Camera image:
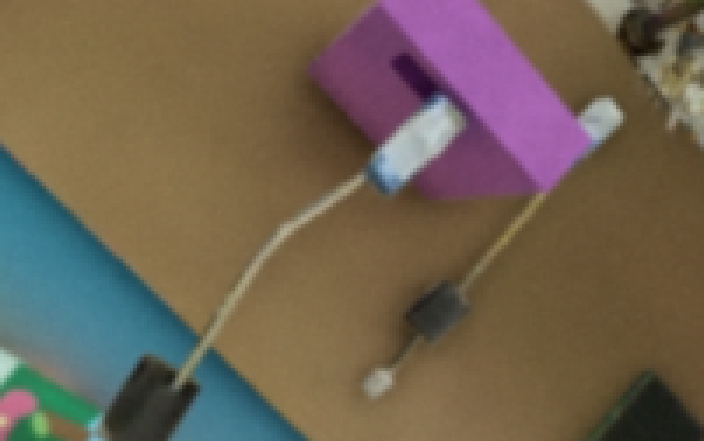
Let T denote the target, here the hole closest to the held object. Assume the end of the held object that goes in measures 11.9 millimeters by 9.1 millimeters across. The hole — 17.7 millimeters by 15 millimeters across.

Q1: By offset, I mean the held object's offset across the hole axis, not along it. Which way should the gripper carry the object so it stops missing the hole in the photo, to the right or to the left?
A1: It should carry it to the left.
